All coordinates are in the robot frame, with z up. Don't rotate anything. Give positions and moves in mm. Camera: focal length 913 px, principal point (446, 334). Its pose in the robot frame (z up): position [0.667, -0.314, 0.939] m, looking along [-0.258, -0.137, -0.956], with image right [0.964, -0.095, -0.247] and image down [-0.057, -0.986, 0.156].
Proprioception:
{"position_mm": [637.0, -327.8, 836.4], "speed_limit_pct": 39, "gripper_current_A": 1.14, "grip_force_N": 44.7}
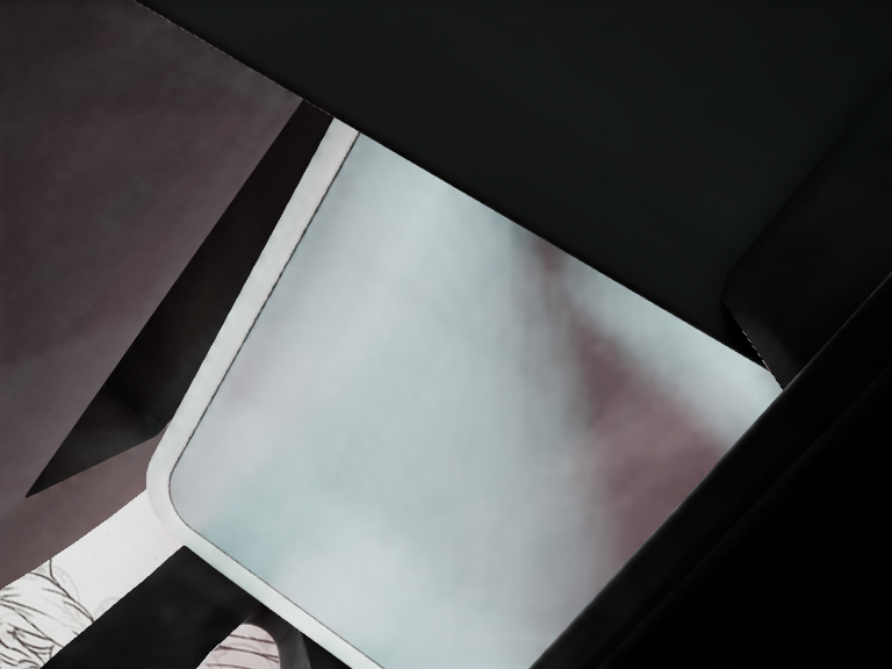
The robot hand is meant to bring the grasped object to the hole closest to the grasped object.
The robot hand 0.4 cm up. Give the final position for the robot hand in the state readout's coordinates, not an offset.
[637.0, -327.8, 840.4]
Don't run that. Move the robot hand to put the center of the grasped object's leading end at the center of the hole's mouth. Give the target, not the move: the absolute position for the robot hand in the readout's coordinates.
[634.8, -325.2, 838.0]
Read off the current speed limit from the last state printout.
39%
